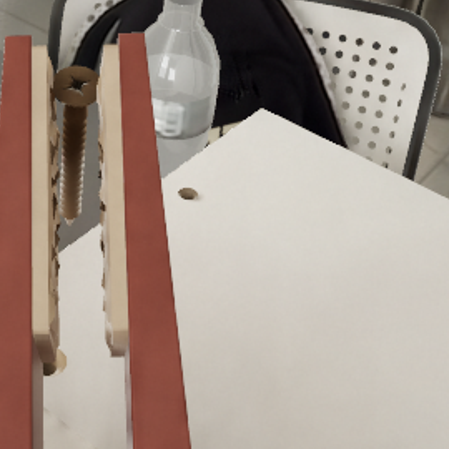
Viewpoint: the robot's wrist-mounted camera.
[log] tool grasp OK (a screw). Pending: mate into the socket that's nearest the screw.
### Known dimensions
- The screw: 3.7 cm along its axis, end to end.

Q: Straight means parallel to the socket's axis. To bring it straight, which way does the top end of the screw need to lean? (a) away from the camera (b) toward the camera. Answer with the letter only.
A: a
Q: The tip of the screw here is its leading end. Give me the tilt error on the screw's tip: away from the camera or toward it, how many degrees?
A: Away from the camera, 16.0°
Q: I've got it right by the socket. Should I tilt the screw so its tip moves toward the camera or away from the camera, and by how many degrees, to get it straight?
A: Tip toward the camera, 16.0°
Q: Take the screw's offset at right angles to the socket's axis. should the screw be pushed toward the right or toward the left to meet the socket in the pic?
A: toward the left
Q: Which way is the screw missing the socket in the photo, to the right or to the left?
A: It's missing it to the right.
